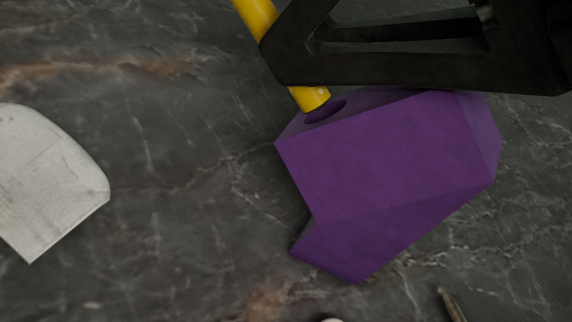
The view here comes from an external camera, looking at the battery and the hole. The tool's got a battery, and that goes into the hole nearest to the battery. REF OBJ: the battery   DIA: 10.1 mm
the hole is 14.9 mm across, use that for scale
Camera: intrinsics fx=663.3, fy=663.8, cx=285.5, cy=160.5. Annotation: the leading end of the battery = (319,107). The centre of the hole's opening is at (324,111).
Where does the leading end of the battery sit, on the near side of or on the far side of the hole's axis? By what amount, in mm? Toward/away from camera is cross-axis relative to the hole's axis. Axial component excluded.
3.2 mm to the near side
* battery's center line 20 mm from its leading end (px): (284,52)
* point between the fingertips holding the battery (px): (285,48)
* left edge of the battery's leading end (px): (305,116)
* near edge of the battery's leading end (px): (320,110)
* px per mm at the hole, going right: 3.2
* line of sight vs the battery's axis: 78°
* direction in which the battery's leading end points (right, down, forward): [0.54, 0.80, 0.24]
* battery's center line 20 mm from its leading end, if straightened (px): (289,49)
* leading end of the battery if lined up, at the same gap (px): (320,103)
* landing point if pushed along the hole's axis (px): (323,115)
